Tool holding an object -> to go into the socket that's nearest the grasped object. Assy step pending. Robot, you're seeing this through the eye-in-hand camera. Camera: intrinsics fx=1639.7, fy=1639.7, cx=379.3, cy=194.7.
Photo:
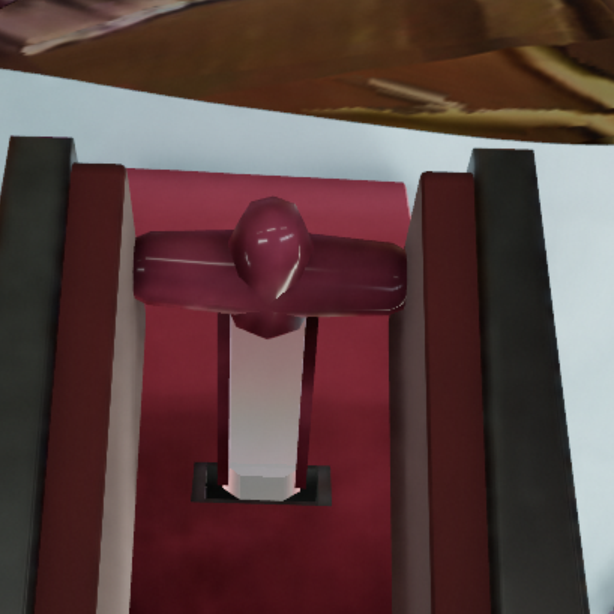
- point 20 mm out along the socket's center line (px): (273, 247)
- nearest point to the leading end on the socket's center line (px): (263, 464)
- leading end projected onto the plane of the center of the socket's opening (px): (260, 507)
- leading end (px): (261, 488)
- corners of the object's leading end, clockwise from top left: (224, 475), (300, 478), (299, 501), (222, 498)
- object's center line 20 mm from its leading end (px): (268, 326)
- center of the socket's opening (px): (262, 483)
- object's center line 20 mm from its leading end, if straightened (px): (273, 245)
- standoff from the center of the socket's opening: 1.7 mm
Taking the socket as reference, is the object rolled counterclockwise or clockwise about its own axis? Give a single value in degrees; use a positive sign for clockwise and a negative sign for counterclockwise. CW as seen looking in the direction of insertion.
1
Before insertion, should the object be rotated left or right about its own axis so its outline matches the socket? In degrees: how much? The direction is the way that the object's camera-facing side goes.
1 deg right
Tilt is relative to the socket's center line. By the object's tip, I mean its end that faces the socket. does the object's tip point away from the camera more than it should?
yes
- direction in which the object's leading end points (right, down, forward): [-0.07, 0.66, 0.75]
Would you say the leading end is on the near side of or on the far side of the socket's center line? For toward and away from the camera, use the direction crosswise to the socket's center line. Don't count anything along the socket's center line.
near side
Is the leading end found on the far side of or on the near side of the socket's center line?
near side
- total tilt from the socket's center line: 25 deg
